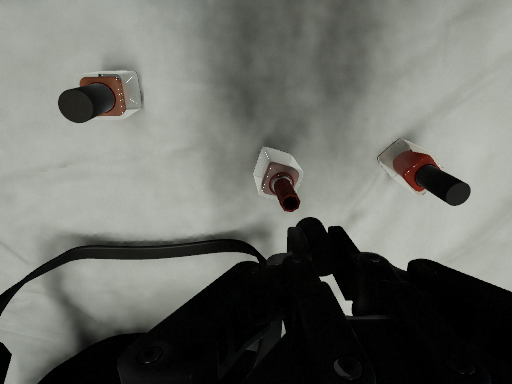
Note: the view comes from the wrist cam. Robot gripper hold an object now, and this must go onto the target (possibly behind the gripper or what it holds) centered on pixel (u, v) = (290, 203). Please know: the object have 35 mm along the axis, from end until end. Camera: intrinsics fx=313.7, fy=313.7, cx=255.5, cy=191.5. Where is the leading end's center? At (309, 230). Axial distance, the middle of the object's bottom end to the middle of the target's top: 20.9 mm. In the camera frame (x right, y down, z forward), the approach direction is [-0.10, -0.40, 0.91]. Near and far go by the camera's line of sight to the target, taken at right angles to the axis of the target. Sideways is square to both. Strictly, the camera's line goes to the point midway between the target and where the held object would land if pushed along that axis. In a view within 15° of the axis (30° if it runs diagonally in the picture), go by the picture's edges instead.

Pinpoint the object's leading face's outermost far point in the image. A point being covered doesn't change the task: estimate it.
(314, 242)
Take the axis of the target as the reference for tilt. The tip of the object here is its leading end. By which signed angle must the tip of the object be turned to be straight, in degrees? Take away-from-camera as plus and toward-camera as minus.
-7°
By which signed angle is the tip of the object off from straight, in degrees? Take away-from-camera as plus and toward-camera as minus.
+7°
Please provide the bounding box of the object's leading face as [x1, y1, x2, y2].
[294, 216, 323, 243]
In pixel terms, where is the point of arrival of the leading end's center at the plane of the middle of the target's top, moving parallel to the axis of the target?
(300, 213)
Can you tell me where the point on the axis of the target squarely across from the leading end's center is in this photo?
(298, 219)
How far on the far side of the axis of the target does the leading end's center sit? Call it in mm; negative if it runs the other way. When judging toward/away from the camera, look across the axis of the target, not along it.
10
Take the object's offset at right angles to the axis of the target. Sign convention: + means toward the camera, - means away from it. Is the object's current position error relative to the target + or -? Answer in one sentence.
The error is -.
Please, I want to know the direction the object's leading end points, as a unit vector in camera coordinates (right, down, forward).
[-0.03, -0.31, 0.95]
